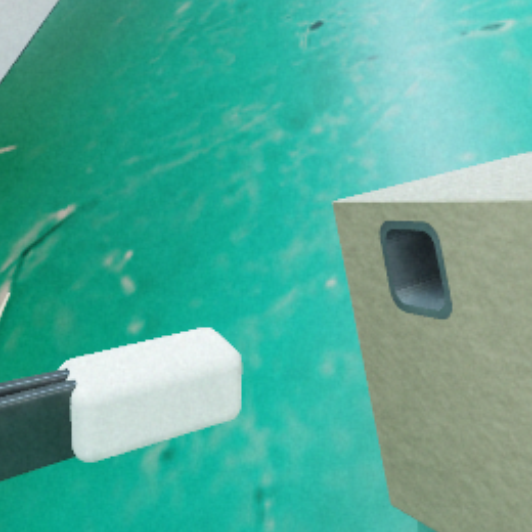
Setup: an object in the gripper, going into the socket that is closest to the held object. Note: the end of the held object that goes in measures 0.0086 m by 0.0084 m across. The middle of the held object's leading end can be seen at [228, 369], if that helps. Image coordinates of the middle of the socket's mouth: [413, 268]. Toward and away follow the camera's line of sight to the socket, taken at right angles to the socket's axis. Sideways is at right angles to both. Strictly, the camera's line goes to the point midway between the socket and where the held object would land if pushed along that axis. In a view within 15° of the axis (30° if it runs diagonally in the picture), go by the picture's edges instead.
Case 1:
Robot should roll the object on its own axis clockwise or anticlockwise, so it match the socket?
anticlockwise
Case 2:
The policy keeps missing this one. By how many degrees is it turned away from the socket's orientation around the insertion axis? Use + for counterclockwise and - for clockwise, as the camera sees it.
-16.7°
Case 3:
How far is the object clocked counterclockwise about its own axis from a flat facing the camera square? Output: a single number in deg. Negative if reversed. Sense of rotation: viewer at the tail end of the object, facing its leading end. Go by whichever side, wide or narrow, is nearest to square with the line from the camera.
-33.3
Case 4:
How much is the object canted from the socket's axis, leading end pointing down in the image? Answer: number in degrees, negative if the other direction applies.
+3.2
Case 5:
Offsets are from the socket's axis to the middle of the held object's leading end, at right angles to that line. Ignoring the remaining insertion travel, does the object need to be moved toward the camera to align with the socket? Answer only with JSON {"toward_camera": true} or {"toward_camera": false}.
{"toward_camera": false}
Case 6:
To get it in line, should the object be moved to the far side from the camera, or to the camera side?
To the far side from the camera, 3 mm.
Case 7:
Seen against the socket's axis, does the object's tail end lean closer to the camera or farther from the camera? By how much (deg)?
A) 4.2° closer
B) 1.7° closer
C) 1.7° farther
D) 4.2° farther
A
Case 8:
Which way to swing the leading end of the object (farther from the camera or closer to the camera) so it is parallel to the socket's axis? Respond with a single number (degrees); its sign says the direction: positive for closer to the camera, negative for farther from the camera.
+4.2
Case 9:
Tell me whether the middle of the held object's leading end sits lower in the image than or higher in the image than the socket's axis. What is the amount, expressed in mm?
Lower, 5 mm
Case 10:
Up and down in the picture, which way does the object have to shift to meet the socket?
Up
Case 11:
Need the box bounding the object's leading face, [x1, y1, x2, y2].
[211, 320, 248, 421]
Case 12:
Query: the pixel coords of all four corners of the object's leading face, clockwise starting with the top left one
[212, 320], [248, 351], [246, 421], [211, 385]
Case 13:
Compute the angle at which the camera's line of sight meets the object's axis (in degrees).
65.0°
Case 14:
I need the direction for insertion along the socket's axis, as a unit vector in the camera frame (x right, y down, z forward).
[0.89, -0.18, 0.42]
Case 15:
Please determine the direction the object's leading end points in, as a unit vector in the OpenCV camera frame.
[0.88, -0.10, 0.47]
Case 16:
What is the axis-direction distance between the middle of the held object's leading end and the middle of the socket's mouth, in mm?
31 mm
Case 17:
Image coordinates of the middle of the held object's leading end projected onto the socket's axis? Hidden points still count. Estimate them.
[209, 332]
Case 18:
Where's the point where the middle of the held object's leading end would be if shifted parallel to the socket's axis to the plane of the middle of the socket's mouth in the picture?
[438, 298]
